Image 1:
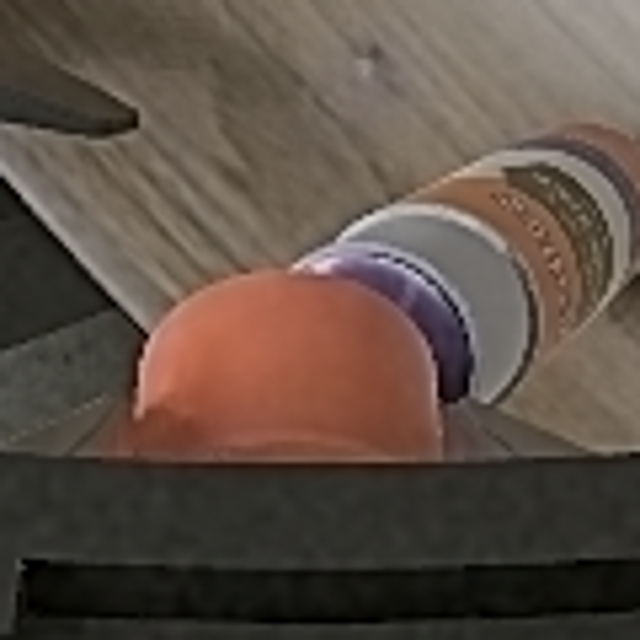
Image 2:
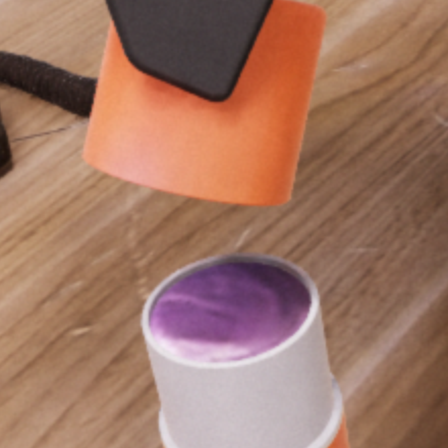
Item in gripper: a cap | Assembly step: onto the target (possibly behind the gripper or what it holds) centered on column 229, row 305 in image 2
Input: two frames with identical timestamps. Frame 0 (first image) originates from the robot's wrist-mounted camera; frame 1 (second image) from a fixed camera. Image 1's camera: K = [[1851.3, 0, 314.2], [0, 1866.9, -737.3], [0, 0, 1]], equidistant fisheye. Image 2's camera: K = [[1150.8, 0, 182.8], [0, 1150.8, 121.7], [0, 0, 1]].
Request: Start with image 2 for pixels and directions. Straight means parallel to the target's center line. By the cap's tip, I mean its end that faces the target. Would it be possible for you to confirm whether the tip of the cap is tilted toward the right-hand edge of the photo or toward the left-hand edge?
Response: It is tilted toward the left-hand edge.

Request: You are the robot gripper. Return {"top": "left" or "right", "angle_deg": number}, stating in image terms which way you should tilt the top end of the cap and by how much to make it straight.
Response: {"top": "left", "angle_deg": 23.0}

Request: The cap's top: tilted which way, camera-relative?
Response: Away from the camera.

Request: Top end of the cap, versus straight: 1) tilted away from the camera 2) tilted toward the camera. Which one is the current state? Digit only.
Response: 1

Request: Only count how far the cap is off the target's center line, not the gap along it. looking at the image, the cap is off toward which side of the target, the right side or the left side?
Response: the left side

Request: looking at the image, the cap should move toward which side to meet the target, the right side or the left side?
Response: the right side
